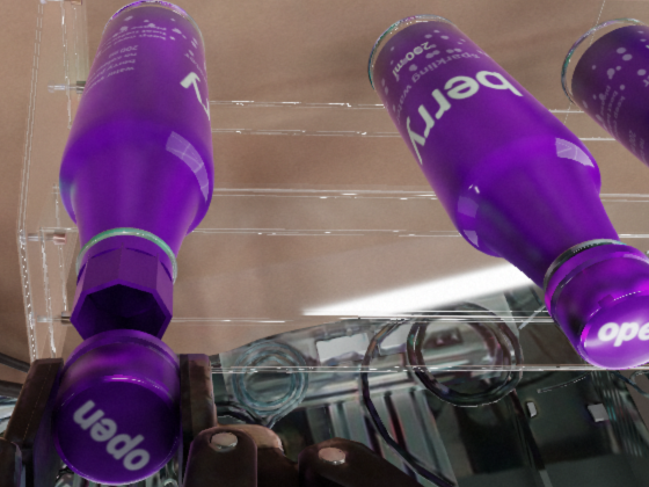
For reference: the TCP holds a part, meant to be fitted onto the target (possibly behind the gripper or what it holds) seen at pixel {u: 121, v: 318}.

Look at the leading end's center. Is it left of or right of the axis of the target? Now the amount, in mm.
right, 2.0 mm
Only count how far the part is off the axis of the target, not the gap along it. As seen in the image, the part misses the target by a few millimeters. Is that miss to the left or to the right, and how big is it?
To the right, 2.0 mm
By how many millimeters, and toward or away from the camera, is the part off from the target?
12.1 mm away from the camera.
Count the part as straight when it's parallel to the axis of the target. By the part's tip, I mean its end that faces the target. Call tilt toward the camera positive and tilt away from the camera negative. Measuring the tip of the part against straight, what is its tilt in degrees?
-15°
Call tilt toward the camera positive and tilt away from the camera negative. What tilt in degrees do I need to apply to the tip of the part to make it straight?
+15°
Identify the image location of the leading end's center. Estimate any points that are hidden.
(122, 385)
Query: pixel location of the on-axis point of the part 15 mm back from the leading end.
(117, 425)
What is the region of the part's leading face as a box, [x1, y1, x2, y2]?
[59, 329, 185, 439]
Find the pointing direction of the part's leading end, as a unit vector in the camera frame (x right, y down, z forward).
[-0.08, -0.25, 0.96]
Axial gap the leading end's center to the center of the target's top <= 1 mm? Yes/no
no
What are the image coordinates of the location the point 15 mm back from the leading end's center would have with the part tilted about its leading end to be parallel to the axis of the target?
(117, 439)
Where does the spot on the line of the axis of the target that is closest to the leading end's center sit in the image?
(118, 346)
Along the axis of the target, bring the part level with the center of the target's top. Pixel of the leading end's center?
(125, 356)
